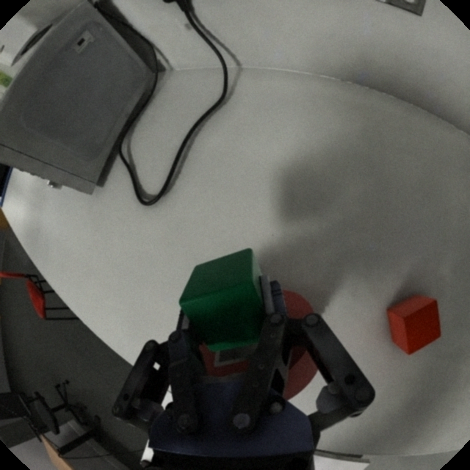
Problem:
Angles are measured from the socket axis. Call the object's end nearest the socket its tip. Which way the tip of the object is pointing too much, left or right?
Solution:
It points too much to the left.
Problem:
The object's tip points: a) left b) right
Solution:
a
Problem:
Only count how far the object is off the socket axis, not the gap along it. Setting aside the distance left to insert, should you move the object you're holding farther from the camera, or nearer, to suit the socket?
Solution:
Farther
